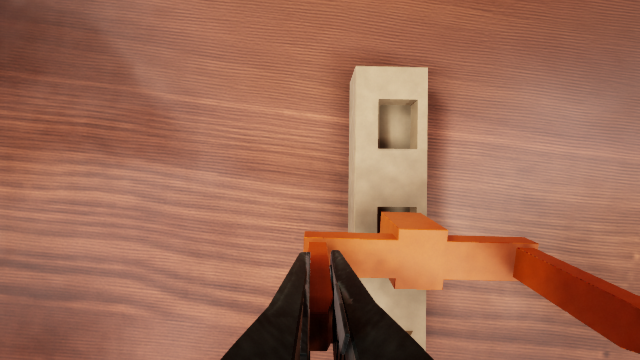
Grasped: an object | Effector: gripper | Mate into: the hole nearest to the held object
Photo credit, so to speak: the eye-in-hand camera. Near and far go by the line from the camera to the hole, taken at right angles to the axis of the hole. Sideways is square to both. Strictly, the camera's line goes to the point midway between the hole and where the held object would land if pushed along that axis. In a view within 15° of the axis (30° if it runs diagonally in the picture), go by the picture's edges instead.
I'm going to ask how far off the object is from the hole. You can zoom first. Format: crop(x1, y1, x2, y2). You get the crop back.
crop(320, 140, 540, 360)
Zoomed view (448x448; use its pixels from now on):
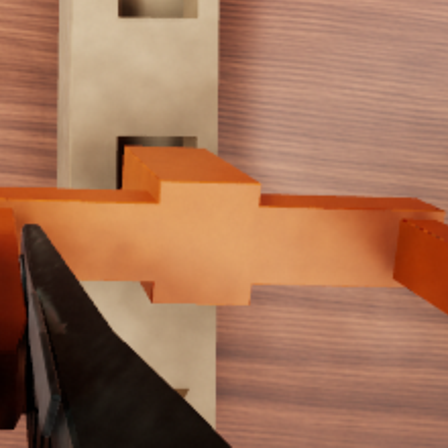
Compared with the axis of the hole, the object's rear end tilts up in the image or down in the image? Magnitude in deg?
Down, 7°
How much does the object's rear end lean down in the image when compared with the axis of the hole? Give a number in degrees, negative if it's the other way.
+7
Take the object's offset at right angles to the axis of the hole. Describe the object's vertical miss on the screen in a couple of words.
Too far down
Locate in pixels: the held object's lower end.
(161, 196)
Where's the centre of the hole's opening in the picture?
(156, 187)
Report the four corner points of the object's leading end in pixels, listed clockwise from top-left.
(124, 145), (205, 147), (196, 246), (117, 244)
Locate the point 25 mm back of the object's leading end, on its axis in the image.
(196, 234)
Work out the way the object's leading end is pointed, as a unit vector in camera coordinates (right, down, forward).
[-0.02, -0.12, 0.99]
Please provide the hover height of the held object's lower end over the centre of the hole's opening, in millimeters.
7 mm
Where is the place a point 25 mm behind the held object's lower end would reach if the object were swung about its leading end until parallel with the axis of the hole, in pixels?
(196, 219)
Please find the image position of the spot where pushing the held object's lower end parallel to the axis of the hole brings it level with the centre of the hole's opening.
(153, 191)
